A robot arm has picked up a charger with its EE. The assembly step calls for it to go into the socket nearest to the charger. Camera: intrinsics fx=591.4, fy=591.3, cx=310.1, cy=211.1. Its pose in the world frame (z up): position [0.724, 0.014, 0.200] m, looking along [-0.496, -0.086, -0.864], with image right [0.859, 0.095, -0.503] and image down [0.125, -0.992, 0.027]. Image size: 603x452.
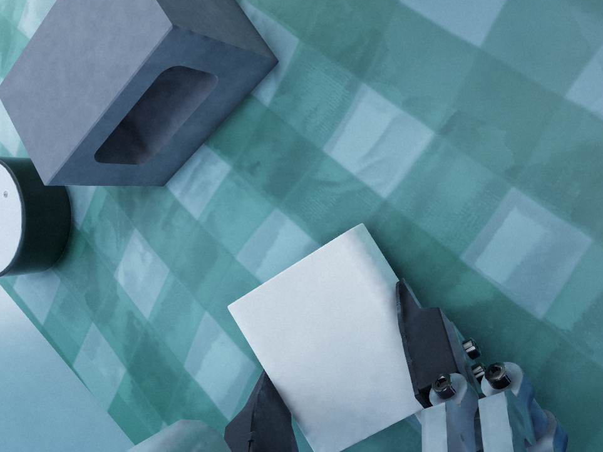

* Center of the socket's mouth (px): (156, 119)
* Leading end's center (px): (295, 263)
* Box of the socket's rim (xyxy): [87, 62, 224, 165]
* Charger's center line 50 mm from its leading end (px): (372, 389)
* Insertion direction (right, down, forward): [-0.53, -0.80, 0.28]
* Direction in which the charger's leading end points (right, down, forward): [-0.53, -0.85, 0.08]
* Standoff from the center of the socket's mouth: 77 mm
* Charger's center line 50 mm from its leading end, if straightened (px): (376, 391)
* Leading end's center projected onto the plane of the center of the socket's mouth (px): (190, 98)

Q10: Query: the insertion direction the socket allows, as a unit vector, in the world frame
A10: [-0.70, 0.72, 0.00]

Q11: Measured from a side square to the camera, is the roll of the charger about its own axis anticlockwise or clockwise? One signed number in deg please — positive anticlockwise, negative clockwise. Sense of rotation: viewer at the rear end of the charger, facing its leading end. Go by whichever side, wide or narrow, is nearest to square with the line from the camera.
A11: 19

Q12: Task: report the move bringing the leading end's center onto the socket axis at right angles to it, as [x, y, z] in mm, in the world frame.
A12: [-9.4, -9.2, 7.5]

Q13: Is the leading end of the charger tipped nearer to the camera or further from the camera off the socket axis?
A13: Nearer

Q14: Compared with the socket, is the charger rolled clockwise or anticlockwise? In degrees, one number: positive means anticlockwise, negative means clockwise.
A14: -11

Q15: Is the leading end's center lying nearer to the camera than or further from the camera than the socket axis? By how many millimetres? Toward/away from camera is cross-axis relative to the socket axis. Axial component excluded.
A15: Nearer, 1 mm

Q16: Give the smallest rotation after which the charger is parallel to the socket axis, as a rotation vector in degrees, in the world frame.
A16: [-7, -7, 7]

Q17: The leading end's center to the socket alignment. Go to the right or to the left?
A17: Left

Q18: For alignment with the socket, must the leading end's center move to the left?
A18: Yes
